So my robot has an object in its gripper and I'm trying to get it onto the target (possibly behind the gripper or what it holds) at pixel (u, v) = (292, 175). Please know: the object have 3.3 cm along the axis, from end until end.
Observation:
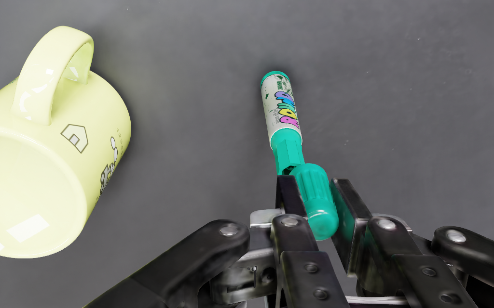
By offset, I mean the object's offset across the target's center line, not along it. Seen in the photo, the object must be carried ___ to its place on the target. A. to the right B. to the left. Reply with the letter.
B
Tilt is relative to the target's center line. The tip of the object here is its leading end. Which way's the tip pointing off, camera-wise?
Away from the camera.
